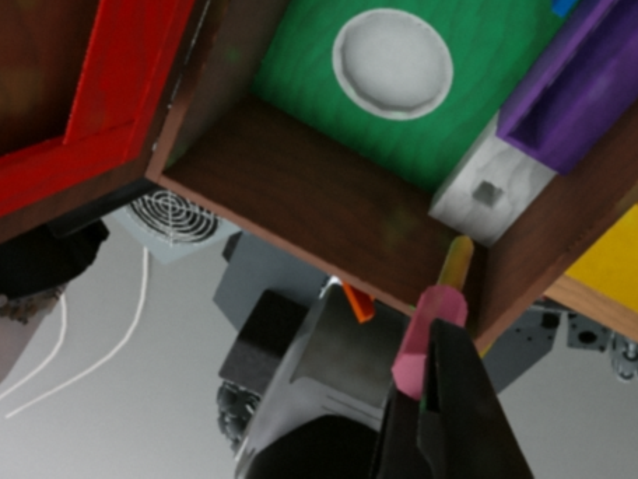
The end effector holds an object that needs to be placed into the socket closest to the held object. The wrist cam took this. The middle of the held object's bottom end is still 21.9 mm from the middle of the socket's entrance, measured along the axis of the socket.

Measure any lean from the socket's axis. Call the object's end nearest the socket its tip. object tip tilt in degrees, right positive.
3
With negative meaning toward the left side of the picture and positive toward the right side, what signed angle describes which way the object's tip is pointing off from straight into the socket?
+3°
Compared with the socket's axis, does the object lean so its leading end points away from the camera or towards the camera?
away
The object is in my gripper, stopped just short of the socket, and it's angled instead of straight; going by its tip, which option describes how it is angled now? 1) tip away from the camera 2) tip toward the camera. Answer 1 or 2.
1
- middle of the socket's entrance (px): (488,194)
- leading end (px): (464,240)
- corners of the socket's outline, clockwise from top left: (484,180), (505,192), (492,208), (471,196)
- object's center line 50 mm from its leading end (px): (422,370)
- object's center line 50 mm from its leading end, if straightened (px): (430,411)
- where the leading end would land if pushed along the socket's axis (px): (474,192)
